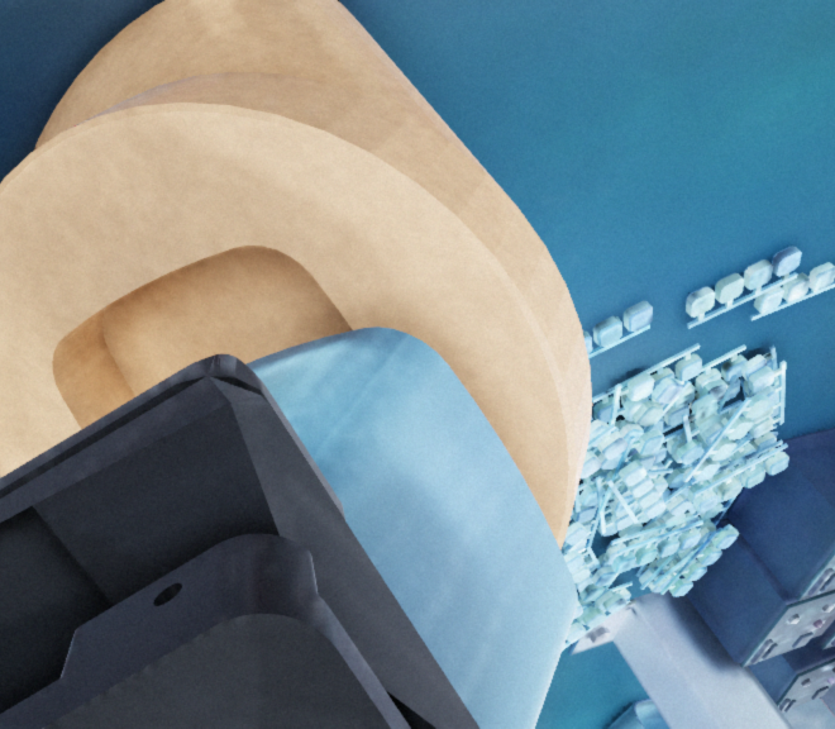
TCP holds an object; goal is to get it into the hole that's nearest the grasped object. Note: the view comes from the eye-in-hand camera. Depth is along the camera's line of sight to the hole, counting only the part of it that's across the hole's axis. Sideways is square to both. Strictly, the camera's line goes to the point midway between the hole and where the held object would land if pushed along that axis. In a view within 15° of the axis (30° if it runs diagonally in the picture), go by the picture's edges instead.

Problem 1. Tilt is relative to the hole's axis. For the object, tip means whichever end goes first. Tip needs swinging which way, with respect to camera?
Away from the camera.
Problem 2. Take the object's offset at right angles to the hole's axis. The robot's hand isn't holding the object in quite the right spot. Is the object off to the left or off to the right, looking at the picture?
It's off to the right.
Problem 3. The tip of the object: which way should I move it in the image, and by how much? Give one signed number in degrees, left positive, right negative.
4°
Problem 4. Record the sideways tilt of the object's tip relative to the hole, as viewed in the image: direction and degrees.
Right, 4°
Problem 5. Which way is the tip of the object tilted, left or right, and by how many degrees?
Right, 4 degrees
